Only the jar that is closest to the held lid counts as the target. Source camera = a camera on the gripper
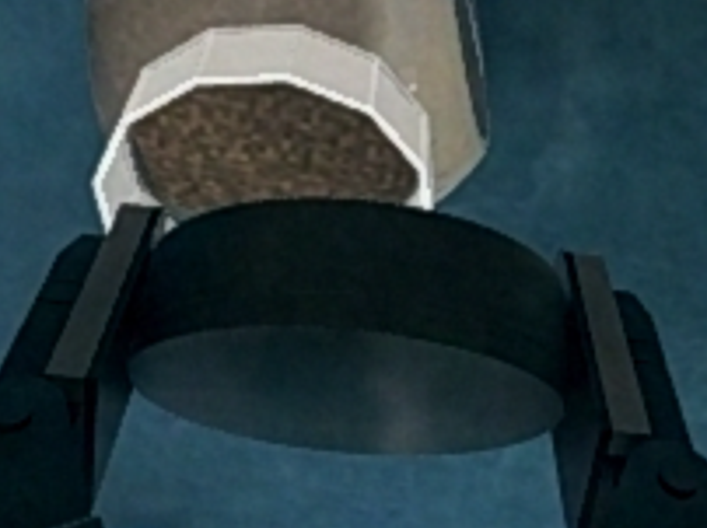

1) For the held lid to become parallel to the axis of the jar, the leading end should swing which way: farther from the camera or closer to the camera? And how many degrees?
21° farther
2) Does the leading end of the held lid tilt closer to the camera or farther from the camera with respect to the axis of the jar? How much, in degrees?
21° closer
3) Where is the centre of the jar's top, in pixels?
(264, 209)
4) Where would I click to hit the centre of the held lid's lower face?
(357, 285)
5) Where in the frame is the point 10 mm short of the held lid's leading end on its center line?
(350, 351)
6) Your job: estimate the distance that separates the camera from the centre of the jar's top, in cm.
18.3 cm
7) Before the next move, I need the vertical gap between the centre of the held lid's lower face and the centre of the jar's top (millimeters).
13.9
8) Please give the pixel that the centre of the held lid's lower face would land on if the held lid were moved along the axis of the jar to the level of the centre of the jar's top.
(363, 219)
